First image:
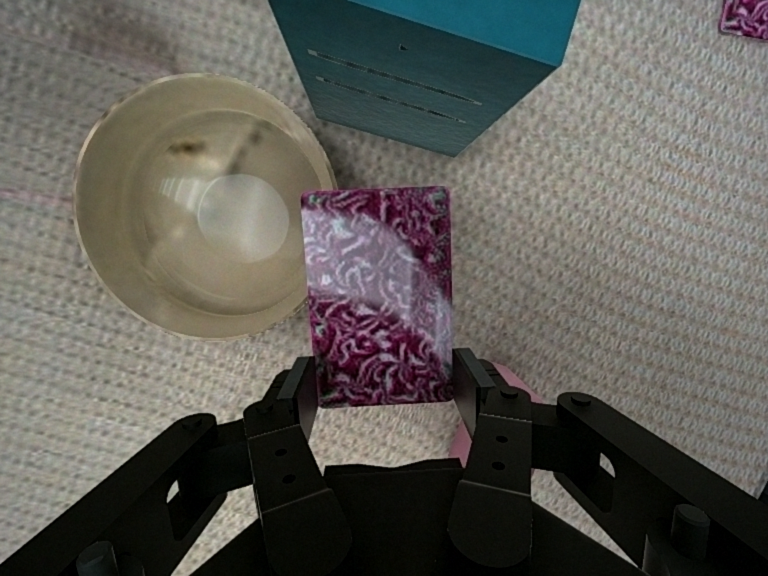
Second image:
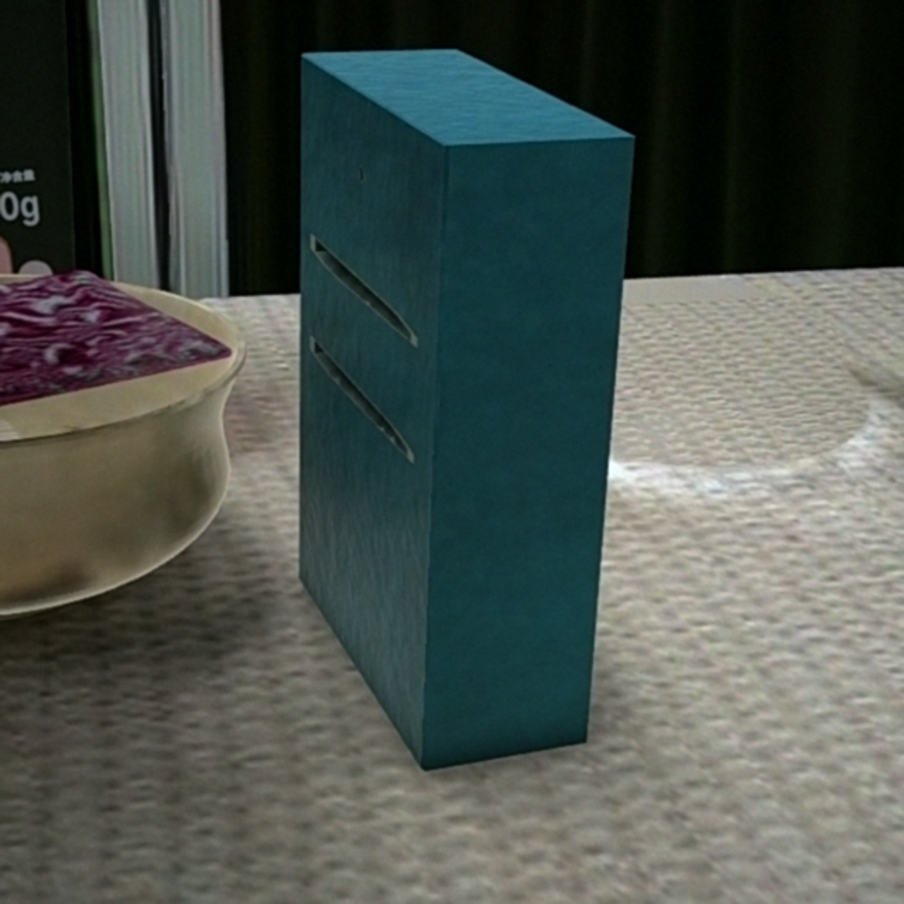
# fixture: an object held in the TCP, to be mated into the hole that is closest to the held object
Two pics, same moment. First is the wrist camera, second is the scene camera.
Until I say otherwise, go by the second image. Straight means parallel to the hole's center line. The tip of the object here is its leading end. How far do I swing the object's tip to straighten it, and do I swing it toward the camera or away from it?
17°, toward the camera
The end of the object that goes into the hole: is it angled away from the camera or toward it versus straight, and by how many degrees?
Away from the camera, 17°
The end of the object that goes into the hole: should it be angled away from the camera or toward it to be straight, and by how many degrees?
Toward the camera, 17°
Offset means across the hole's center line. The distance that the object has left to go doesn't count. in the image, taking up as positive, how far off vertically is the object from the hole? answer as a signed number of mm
-1.0 mm
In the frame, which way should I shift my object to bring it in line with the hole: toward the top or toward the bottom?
top
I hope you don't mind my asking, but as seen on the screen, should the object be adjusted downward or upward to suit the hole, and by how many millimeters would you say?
Upward, 1.0 mm
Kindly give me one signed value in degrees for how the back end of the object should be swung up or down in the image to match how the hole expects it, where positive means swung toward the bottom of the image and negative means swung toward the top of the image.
-5°
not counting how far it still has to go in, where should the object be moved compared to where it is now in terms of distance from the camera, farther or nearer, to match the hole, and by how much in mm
farther, 2.2 mm
